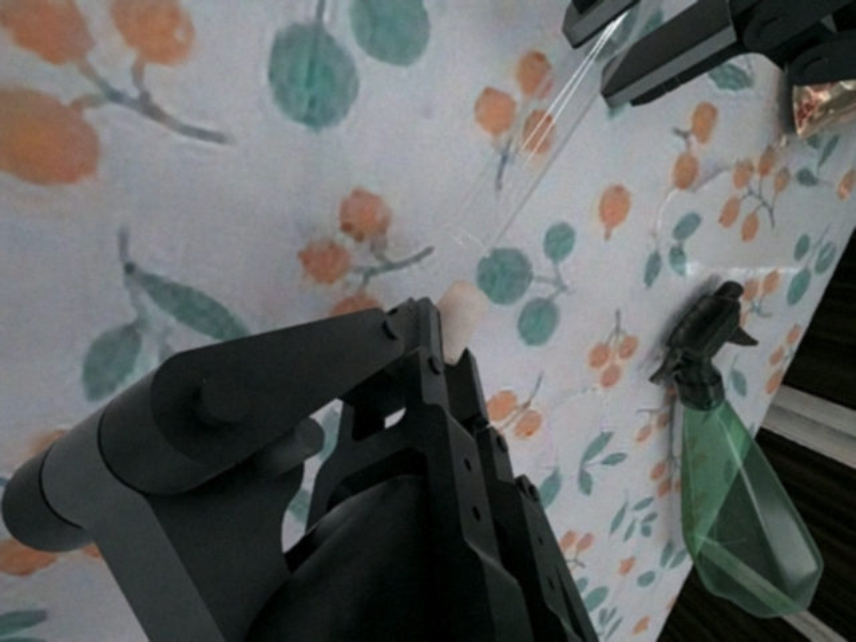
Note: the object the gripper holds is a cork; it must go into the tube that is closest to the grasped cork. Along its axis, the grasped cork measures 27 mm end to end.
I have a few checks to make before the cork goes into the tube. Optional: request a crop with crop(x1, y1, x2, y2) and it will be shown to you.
crop(440, 200, 600, 360)
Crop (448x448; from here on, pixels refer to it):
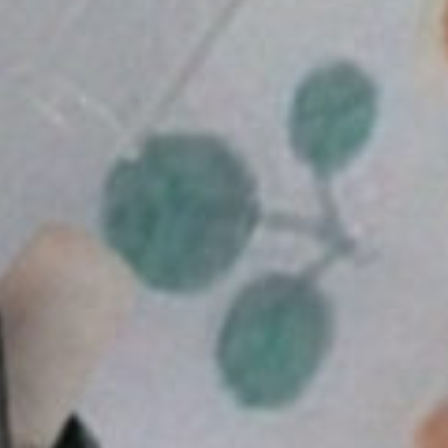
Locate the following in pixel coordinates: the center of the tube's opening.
[73, 116]
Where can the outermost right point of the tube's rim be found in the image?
[129, 154]
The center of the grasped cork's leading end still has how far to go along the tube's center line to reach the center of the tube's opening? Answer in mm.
13 mm
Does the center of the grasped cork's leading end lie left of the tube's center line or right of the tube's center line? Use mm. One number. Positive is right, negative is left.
12
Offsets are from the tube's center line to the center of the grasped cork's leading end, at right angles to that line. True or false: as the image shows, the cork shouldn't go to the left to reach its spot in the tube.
False
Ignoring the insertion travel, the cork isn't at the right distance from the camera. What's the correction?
Bring it closer to the camera.
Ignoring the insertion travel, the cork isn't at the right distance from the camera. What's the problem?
It's too far from the camera.
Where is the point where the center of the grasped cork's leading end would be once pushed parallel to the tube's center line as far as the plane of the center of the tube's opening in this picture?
[141, 181]
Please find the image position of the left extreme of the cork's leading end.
[40, 225]
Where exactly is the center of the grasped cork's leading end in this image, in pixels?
[88, 259]
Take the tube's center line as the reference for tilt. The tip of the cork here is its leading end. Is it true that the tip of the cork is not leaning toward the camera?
Yes
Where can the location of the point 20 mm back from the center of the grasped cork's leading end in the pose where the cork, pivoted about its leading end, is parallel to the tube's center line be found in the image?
[6, 381]
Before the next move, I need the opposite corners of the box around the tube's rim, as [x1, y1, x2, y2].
[17, 75, 129, 156]
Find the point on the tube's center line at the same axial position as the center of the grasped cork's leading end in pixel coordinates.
[17, 200]
